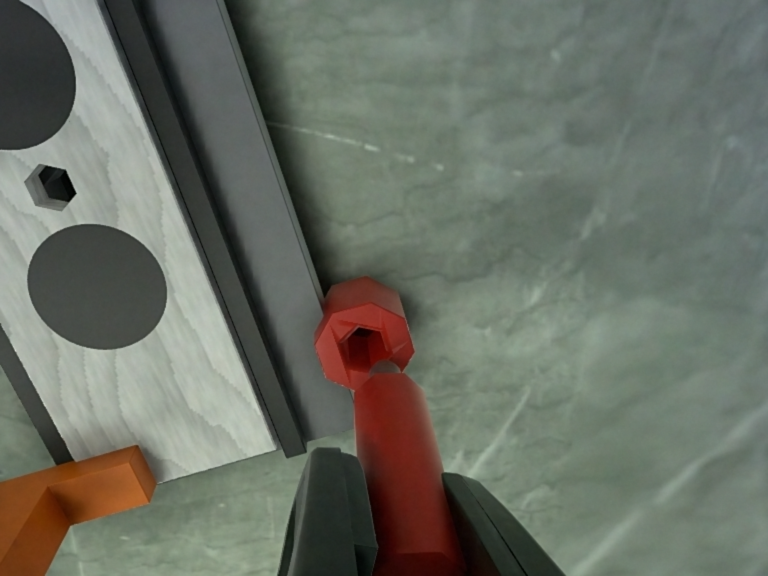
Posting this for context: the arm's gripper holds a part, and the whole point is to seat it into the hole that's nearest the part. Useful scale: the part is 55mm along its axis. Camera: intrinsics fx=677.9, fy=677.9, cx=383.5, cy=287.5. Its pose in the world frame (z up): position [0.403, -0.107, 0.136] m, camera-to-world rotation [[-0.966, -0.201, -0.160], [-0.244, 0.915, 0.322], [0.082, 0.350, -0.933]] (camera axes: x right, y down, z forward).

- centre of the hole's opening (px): (365, 349)
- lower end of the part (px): (383, 367)
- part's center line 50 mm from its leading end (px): (411, 561)
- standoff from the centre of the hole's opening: 2 mm
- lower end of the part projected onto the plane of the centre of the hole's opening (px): (382, 362)
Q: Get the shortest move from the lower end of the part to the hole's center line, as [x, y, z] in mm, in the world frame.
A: [4.0, -2.1, 0.0]
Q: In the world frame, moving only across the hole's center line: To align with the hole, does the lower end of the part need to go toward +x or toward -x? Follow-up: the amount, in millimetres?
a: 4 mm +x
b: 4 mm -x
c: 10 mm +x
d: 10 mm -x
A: a
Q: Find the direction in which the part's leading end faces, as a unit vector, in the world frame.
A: [-0.01, -0.01, -1.00]
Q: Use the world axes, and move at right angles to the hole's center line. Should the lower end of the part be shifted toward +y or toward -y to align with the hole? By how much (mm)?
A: -y, 2 mm
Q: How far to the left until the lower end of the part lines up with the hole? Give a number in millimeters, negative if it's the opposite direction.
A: 3
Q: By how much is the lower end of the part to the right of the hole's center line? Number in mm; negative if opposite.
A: 3
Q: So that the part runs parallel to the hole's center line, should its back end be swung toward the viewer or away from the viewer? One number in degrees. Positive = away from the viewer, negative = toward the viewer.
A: 0
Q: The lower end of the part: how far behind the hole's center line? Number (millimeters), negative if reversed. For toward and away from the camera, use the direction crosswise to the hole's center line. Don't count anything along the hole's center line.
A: 3
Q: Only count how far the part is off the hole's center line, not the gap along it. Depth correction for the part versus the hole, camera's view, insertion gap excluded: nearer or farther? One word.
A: nearer
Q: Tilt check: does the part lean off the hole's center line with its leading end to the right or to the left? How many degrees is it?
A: right, 1 deg
